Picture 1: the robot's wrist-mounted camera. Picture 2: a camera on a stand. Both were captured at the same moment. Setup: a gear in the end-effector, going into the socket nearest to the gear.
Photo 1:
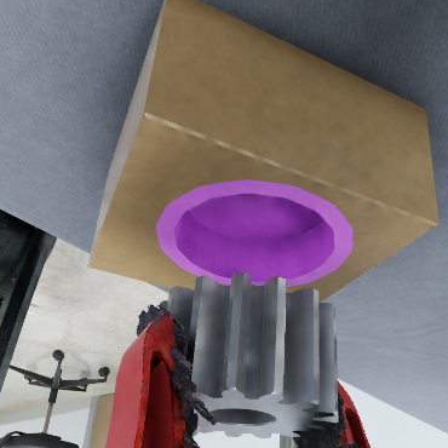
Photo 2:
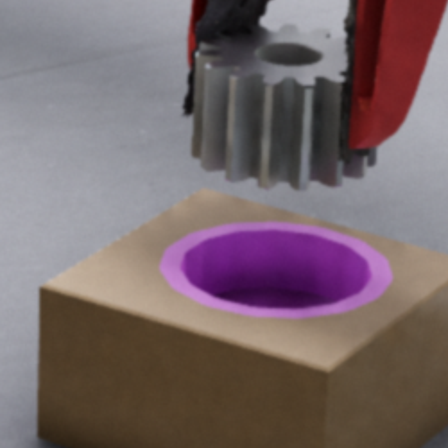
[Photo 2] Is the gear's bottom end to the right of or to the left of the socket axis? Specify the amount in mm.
Right, 0.4 mm

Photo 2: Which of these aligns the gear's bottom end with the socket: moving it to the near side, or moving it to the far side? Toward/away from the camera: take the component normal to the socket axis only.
Near side
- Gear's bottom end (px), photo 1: (248, 316)
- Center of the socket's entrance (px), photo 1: (254, 244)
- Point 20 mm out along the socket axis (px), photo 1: (249, 310)
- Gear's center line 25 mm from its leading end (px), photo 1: (241, 418)
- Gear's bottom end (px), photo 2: (283, 156)
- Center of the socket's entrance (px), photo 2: (276, 268)
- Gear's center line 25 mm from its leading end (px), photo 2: (289, 53)
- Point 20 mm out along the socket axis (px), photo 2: (280, 188)
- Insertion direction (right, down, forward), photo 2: [-0.03, 0.90, 0.43]
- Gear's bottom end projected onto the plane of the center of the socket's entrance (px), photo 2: (278, 256)
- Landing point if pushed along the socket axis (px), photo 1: (253, 229)
